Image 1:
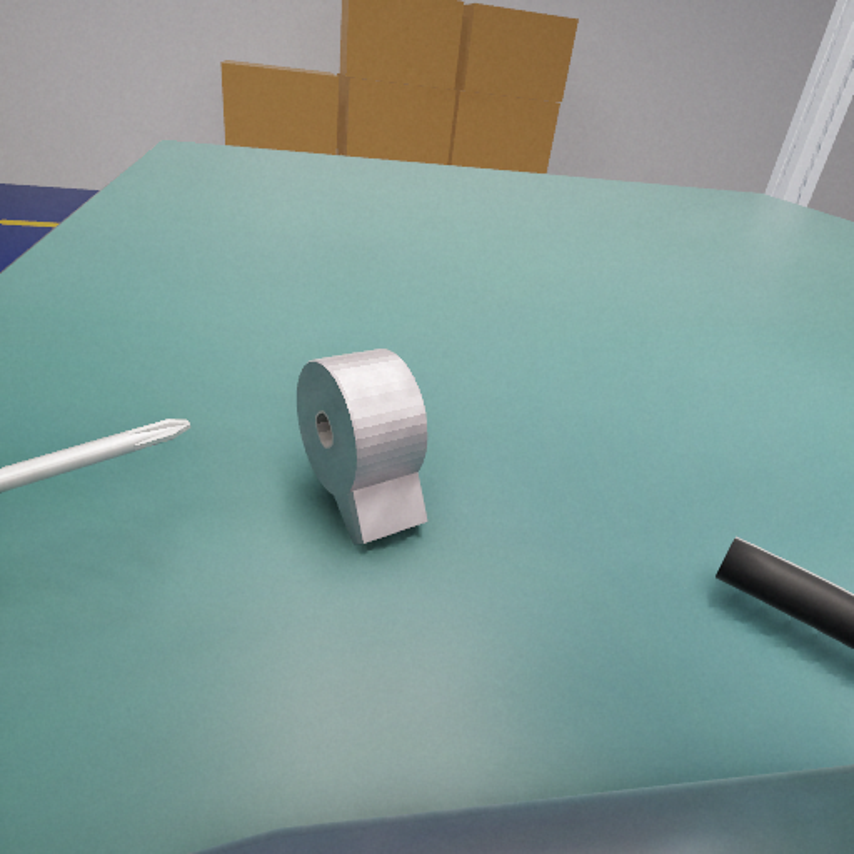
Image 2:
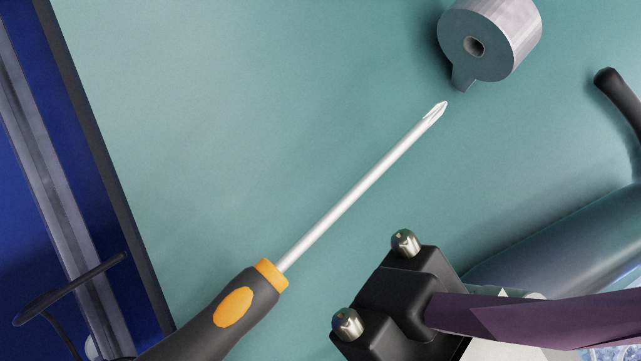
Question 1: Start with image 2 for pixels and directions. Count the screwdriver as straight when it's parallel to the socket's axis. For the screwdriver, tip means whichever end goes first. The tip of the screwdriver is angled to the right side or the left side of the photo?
It is angled to the right side.
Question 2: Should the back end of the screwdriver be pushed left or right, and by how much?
Right, 3°
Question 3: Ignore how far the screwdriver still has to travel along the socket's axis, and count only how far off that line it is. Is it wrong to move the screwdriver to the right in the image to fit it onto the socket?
Yes
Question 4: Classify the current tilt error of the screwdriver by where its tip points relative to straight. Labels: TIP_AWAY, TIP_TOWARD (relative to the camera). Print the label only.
TIP_TOWARD
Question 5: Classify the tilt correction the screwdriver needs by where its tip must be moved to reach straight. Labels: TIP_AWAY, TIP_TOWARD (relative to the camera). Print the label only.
TIP_AWAY
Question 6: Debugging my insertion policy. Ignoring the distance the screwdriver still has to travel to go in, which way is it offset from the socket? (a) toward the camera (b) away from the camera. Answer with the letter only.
a
